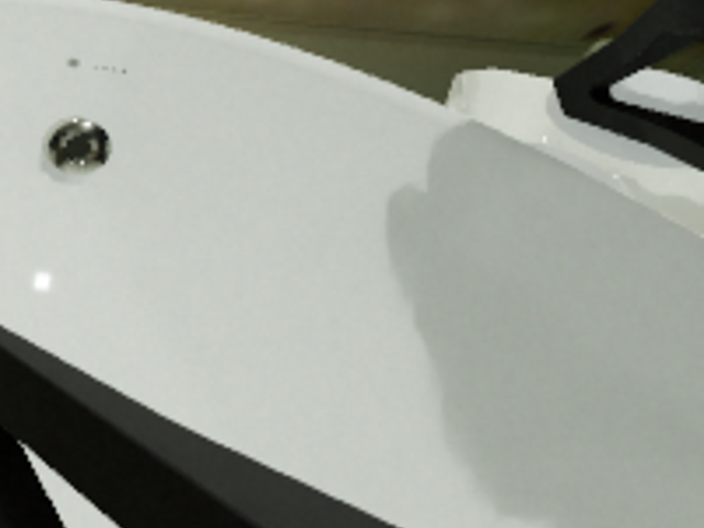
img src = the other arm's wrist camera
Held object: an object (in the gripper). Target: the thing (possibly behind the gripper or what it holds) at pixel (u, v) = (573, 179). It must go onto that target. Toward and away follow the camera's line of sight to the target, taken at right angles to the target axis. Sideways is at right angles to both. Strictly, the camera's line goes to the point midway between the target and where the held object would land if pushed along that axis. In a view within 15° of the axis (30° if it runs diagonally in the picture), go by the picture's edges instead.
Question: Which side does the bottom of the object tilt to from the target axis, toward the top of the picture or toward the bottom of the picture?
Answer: down
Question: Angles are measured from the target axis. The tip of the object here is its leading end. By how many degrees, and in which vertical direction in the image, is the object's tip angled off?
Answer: 11° down
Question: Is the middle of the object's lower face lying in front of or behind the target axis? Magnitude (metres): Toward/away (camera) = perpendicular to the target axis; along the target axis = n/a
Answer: Can't tell exactly from this view: probably between 0.0140 m in front and 0.0040 m in front. I'd look again from closer, or from another side.
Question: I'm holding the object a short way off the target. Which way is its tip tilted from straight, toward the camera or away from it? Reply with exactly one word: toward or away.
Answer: away
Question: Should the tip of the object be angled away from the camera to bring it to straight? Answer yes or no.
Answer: no
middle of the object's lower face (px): (632, 127)
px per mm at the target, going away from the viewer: 1.5
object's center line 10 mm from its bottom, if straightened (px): (661, 109)
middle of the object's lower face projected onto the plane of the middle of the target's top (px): (551, 177)
